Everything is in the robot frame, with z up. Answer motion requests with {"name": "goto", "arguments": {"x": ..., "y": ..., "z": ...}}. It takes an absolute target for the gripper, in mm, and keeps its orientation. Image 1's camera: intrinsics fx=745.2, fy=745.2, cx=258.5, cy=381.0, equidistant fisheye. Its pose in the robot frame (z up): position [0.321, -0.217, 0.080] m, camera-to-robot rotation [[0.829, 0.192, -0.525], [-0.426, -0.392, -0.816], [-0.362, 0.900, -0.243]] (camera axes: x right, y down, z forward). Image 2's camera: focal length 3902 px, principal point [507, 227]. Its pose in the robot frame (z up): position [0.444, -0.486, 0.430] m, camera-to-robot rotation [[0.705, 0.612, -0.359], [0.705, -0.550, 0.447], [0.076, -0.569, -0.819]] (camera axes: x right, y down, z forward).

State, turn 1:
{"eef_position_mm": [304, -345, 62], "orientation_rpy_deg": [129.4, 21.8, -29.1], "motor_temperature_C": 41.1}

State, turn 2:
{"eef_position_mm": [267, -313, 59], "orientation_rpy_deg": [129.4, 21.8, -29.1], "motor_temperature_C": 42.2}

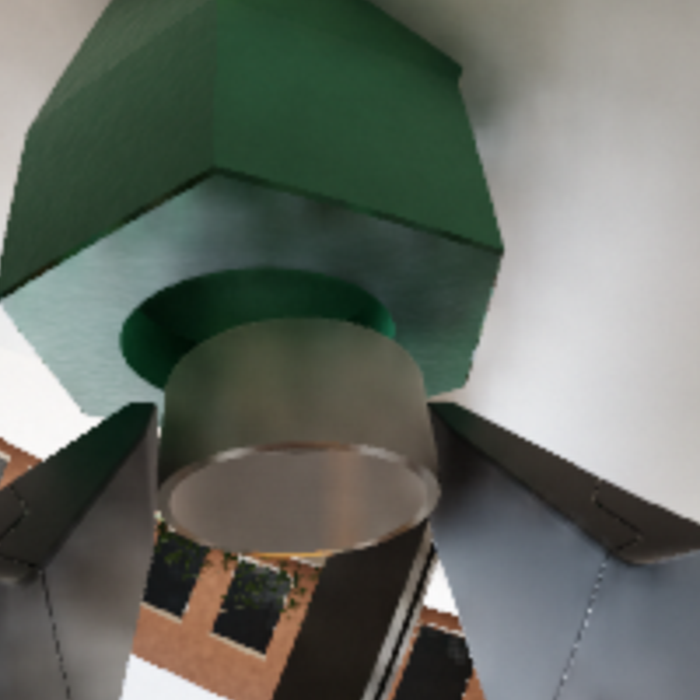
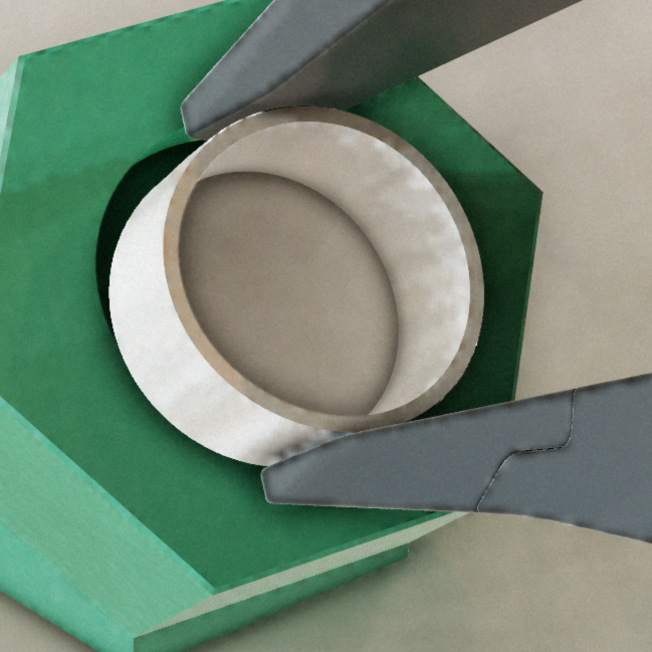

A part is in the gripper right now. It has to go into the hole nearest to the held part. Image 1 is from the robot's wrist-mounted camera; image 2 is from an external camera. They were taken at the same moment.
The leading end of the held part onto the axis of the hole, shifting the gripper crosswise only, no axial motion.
{"name": "goto", "arguments": {"x": 264, "y": -307, "z": 60}}
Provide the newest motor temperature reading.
42.2 C
